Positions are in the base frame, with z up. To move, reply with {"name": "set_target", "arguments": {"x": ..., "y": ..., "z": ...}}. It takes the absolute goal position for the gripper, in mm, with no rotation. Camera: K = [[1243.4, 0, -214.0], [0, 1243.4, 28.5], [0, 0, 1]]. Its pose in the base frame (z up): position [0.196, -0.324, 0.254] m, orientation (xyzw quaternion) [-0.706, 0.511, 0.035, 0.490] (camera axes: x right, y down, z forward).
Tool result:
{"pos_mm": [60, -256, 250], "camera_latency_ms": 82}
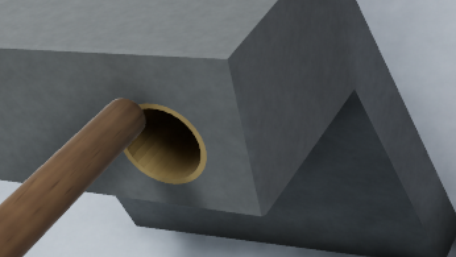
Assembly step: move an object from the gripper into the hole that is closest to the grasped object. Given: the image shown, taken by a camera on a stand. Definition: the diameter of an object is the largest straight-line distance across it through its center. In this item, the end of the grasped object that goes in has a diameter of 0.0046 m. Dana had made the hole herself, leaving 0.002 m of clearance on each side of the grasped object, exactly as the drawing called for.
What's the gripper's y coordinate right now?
-256
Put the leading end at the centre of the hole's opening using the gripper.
{"name": "set_target", "arguments": {"x": 60, "y": -258, "z": 246}}
